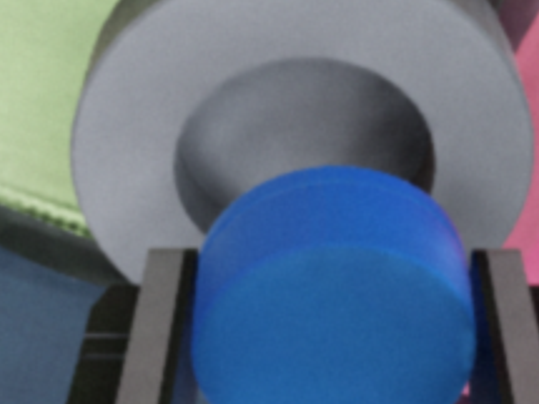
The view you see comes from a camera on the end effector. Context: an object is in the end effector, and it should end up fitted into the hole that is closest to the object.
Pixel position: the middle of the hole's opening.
[306, 170]
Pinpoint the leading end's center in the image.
[333, 273]
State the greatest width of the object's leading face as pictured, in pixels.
269 px
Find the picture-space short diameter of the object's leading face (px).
211 px
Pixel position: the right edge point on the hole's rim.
[436, 166]
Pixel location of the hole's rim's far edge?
[309, 272]
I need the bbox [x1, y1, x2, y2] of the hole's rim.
[173, 56, 435, 272]
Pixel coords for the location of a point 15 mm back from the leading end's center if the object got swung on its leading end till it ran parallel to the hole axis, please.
[335, 342]
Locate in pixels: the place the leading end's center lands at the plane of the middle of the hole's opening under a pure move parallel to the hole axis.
[330, 179]
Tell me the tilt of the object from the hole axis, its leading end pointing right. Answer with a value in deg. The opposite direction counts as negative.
0
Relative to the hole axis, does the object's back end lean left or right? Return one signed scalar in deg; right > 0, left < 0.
0
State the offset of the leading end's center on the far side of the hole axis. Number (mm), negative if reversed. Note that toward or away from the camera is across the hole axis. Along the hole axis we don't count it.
2
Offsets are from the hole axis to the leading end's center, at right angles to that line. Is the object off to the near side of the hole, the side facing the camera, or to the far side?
far
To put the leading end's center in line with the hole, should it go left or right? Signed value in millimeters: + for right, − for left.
-4
